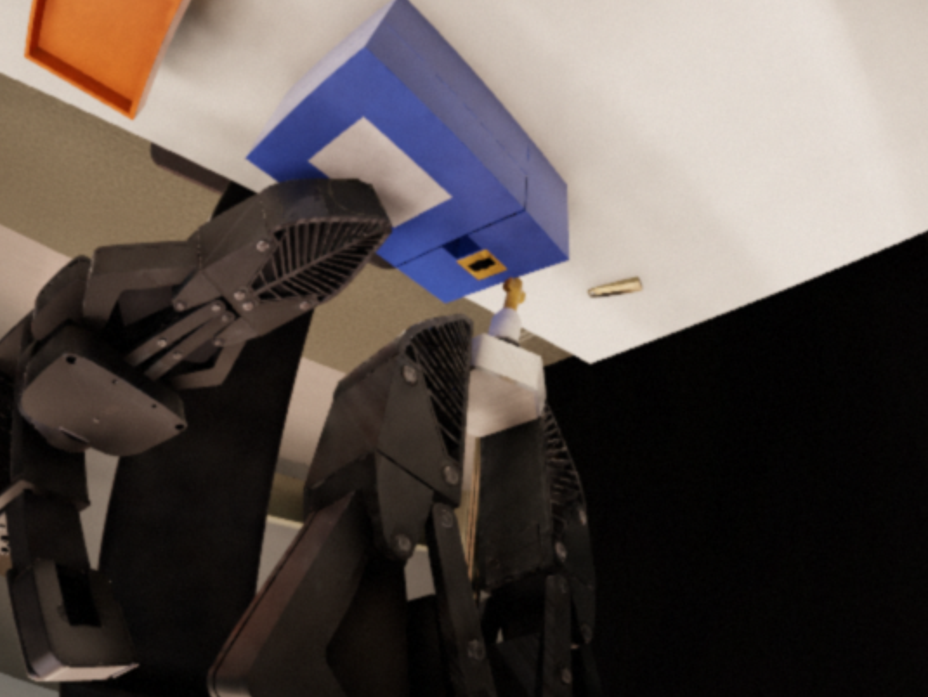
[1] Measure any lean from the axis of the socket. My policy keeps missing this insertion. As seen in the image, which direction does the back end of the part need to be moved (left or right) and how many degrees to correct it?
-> Right, 7 degrees

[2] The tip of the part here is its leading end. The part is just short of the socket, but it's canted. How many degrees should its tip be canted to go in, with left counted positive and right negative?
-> +7°

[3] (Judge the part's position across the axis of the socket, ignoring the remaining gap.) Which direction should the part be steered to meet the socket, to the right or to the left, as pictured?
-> It should be steered to the left.

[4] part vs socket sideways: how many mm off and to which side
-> 17 mm, right

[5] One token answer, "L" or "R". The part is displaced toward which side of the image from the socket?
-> R

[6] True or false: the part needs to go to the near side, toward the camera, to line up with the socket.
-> False

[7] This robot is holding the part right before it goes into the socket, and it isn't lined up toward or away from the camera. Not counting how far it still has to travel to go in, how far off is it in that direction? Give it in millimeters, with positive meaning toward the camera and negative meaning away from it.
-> +10 mm

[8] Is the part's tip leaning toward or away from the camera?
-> It's leaning away from the camera.

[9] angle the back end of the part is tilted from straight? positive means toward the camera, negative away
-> +17°

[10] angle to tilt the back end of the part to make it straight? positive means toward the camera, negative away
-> -17°
